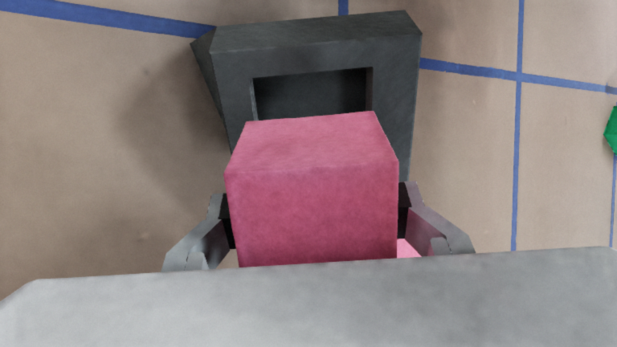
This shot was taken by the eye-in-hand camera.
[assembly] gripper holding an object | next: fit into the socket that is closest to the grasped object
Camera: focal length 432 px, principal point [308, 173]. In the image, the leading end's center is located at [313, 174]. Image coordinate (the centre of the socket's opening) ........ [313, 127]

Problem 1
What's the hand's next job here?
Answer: Swing the object's rear end 13° further from the camera, pivoting on its leading end. Move the object 3 mm to the right and 5 mm nearer to the camera. Then push it straight in.
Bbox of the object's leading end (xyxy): [243, 110, 375, 231]
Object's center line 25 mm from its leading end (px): [314, 199]
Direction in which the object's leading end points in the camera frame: [-0.02, -0.42, 0.91]
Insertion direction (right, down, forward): [-0.05, -0.61, 0.79]
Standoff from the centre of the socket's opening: 35 mm
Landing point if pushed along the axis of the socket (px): [309, 135]
